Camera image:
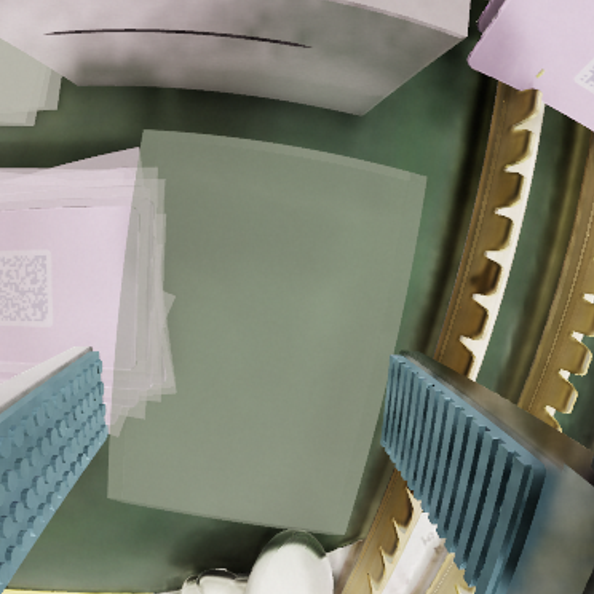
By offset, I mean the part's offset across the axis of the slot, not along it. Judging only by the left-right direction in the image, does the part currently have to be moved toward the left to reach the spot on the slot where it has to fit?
Yes

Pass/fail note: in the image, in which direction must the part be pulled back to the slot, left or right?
Left

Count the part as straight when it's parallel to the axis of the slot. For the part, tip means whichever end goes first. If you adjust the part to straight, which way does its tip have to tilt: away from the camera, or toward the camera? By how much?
Toward the camera, 5 degrees

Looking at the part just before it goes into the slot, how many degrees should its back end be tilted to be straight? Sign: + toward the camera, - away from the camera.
-5°

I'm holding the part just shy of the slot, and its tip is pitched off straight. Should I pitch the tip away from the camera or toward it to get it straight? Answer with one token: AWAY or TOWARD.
TOWARD

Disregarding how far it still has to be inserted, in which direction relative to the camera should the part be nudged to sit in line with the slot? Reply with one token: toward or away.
away

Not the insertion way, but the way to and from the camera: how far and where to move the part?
6.3 mm farther from the camera
